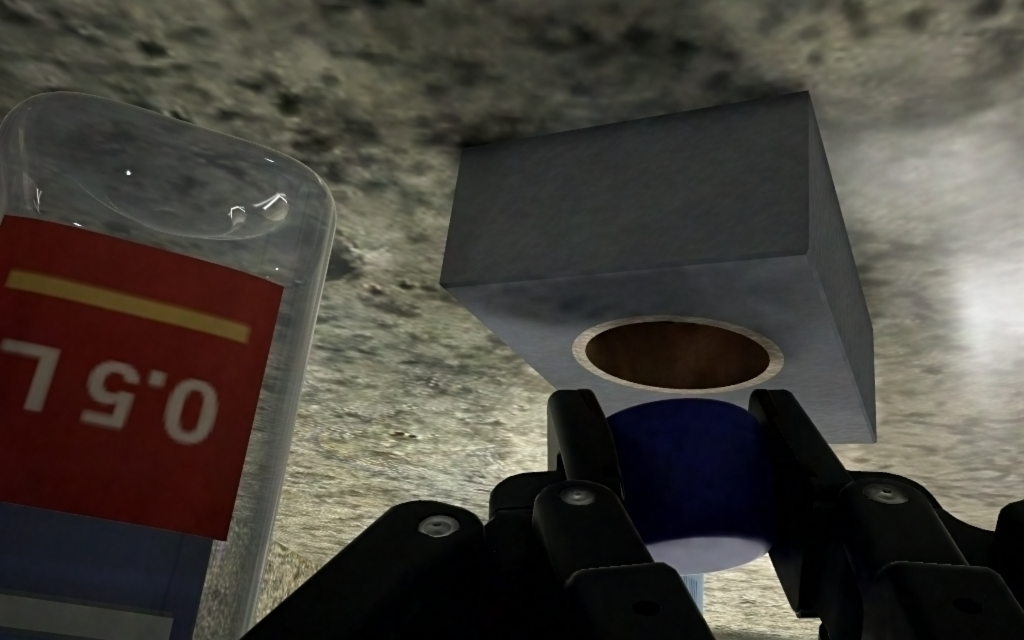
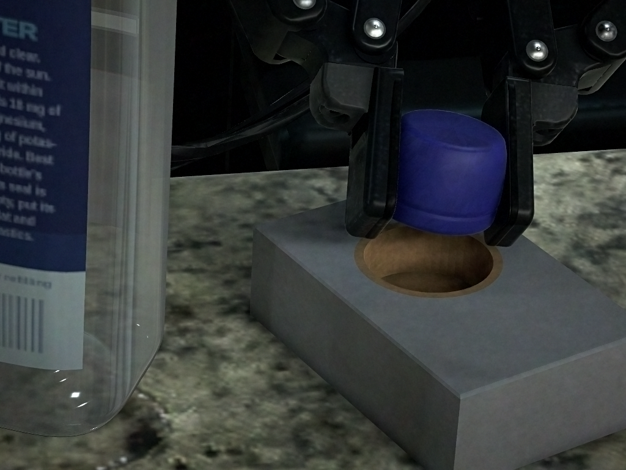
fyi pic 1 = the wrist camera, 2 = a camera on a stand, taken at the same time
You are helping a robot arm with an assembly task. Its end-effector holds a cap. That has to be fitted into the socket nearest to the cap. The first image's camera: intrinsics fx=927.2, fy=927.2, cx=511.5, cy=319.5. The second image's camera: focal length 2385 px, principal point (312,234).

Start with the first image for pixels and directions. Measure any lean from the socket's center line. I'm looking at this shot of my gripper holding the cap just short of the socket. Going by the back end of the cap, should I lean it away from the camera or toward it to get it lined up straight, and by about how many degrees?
Away from the camera, 4°
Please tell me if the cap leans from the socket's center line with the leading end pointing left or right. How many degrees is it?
left, 9 deg
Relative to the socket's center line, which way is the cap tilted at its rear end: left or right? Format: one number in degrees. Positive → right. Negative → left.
9
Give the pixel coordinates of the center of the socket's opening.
(675,358)
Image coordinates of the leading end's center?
(671,428)
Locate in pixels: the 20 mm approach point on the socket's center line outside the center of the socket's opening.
(669,465)
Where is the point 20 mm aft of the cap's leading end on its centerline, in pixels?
(684,541)
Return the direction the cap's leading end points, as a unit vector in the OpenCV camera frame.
[-0.02, -0.88, 0.47]
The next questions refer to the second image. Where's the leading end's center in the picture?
(432,213)
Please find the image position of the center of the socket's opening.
(428,258)
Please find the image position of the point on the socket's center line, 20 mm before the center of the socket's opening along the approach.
(434,189)
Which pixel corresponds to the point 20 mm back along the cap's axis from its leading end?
(449,139)
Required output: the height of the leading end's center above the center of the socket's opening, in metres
0.0132 m
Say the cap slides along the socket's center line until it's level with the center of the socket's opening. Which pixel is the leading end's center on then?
(428,258)
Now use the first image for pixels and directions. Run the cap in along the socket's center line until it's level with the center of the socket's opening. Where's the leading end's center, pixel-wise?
(675,358)
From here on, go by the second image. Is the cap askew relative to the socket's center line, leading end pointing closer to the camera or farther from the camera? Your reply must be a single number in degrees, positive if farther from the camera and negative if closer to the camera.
-7
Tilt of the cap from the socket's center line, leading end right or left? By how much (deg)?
left, 7 deg
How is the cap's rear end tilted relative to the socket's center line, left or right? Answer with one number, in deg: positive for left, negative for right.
-7
